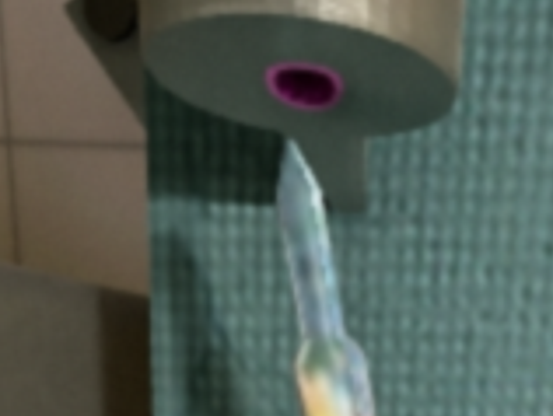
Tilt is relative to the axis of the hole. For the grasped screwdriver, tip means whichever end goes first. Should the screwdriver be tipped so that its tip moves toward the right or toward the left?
Its tip should move toward the right.
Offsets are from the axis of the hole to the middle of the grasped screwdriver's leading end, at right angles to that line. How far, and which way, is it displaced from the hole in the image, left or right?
1.8 mm left
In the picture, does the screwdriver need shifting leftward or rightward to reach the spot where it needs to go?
It needs shifting rightward.
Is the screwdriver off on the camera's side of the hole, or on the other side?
the other side
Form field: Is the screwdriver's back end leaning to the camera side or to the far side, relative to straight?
The back end leans 5.5° to the far side.
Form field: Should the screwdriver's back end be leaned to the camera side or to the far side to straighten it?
The back end should be leaned 5.5° to the camera side.
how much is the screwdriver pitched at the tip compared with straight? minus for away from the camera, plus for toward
+5.5°
